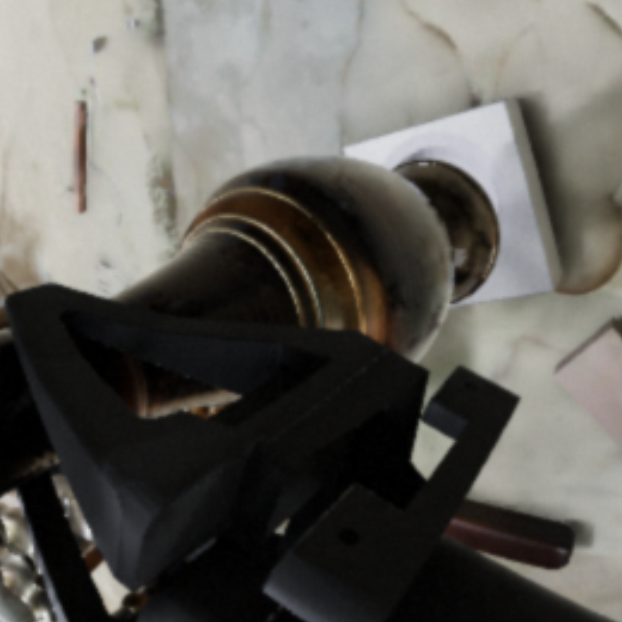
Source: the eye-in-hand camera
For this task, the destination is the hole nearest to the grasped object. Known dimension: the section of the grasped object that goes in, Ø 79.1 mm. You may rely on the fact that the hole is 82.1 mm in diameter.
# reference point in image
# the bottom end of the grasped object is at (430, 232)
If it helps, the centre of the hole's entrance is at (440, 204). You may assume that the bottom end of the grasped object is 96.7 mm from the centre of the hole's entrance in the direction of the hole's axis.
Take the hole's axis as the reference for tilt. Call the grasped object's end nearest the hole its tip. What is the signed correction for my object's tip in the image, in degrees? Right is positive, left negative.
-4°
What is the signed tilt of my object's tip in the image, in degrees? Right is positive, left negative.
4°
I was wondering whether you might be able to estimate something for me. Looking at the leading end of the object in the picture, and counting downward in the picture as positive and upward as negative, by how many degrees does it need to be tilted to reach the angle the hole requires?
-5°
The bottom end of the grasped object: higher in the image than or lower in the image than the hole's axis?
higher
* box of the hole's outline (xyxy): [386, 146, 497, 260]
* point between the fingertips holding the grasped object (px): (22, 368)
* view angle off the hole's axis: 24°
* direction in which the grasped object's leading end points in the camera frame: [0.54, -0.12, 0.83]
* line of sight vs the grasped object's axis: 26°
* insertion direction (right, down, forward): [0.48, -0.22, 0.85]
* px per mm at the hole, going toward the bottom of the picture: 1.4
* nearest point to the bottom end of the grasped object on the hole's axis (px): (383, 245)
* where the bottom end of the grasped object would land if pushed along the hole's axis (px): (478, 192)
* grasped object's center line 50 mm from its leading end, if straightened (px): (393, 262)
